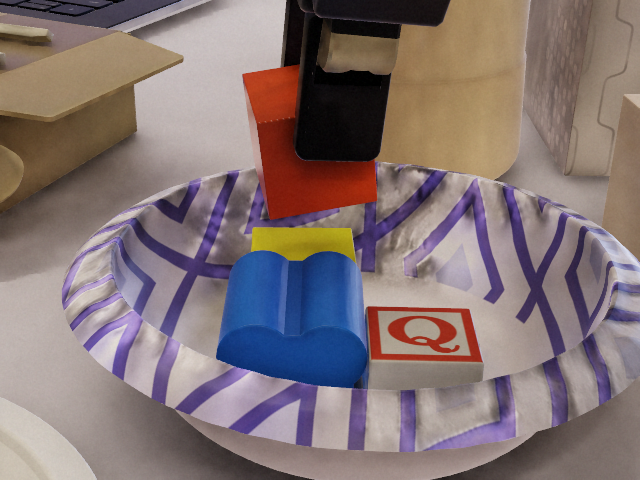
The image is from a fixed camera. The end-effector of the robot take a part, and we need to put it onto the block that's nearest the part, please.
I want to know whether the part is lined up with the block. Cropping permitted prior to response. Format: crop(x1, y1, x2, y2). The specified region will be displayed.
crop(170, 100, 410, 340)
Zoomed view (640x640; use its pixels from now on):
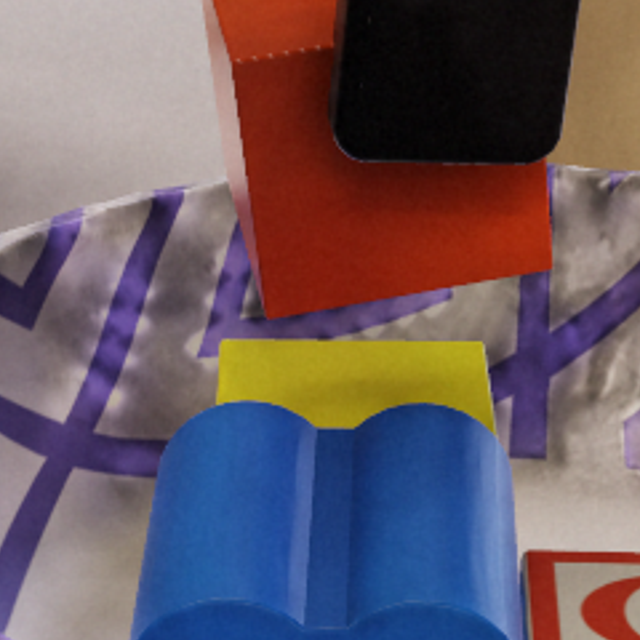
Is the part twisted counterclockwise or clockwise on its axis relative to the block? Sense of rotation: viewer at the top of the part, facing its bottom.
counterclockwise
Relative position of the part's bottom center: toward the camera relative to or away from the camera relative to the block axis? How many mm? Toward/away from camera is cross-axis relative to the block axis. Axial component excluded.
0.6 mm away
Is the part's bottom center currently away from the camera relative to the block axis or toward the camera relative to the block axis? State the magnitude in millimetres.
0.6 mm away
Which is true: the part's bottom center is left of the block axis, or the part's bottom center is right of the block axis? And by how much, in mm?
2.7 mm right
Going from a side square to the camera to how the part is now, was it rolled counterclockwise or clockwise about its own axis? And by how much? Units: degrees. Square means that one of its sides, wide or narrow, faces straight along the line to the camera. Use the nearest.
7° counterclockwise
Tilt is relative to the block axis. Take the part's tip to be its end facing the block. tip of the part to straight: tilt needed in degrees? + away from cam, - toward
-9°
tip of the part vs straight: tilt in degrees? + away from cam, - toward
+9°
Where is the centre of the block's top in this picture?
(354, 396)
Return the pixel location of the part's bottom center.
(384, 221)
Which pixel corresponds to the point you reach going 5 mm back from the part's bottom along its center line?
(379, 179)
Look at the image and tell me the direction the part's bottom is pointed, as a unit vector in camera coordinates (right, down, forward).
[0.09, 0.81, 0.57]
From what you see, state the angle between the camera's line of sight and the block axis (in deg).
64
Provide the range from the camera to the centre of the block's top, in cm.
30.2 cm
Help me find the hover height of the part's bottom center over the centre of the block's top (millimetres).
19.7
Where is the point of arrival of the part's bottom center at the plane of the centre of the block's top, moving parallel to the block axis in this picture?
(380, 394)
